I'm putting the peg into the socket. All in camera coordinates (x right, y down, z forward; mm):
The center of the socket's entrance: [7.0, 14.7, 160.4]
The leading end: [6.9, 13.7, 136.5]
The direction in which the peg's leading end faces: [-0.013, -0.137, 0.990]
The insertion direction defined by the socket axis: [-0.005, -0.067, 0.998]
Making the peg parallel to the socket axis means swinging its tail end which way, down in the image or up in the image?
up

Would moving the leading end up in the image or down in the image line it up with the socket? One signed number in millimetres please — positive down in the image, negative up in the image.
2.6

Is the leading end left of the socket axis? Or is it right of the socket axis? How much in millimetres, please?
left, 0.3 mm
